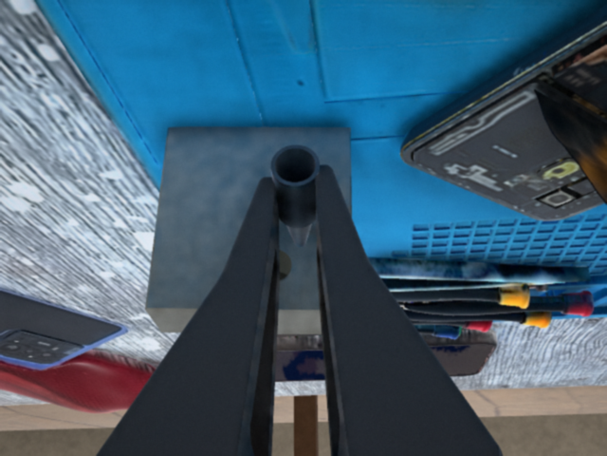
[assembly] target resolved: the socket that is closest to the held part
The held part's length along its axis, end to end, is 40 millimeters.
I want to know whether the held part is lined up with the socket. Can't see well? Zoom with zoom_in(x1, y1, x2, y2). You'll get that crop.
zoom_in(230, 180, 380, 330)
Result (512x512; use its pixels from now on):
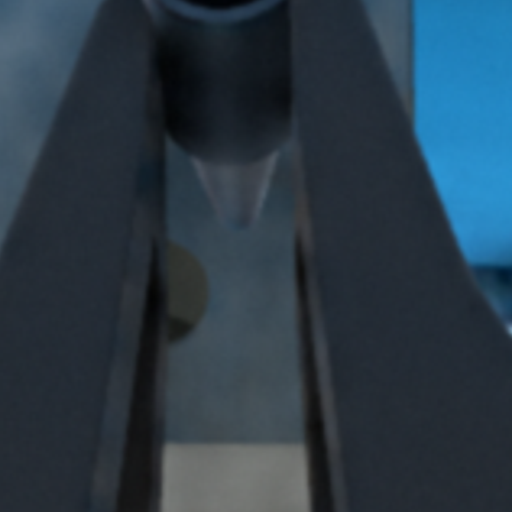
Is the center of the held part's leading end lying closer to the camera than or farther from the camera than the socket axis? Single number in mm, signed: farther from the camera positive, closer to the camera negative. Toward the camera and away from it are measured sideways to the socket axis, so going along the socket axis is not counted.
3.5
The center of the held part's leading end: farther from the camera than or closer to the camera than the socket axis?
Farther
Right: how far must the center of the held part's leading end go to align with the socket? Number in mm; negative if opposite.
-7.7
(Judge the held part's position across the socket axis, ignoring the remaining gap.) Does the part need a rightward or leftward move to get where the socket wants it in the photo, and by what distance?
Leftward, 7.7 mm
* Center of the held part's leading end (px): (238, 216)
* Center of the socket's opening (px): (146, 292)
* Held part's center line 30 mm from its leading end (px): (230, 27)
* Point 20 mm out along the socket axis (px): (129, 183)
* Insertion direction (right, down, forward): [0.02, 0.43, 0.90]
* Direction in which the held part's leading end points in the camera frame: [0.01, 0.43, 0.90]
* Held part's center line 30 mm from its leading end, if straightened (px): (227, 26)
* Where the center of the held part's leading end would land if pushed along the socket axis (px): (240, 240)
